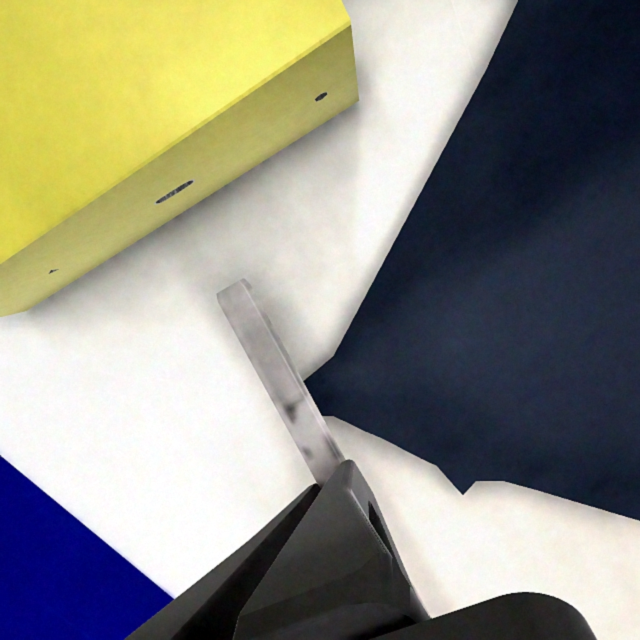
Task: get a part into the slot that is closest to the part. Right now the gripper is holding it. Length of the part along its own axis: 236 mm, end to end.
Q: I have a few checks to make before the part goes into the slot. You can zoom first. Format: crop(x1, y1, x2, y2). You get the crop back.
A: crop(20, 110, 330, 420)
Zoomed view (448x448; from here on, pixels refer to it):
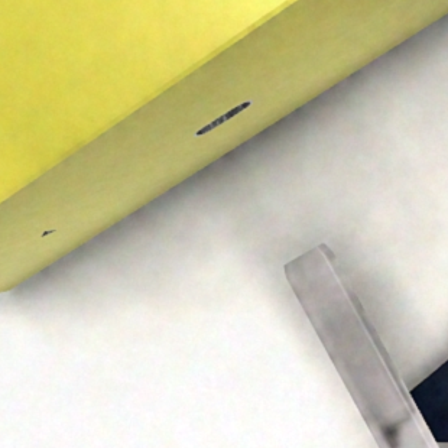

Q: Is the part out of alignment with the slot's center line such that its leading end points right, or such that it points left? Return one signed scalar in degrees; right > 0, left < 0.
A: 1.4

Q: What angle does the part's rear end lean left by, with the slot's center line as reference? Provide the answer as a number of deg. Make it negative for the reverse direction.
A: 1.4
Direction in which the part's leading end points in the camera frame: [-0.47, -0.88, -0.04]

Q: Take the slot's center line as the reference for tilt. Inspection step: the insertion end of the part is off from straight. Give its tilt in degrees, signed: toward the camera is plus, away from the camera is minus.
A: -5.2°
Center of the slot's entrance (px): (223,118)
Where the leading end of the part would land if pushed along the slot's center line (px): (222,113)
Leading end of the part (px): (303,254)
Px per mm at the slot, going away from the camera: 1.6
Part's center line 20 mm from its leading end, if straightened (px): (351,338)
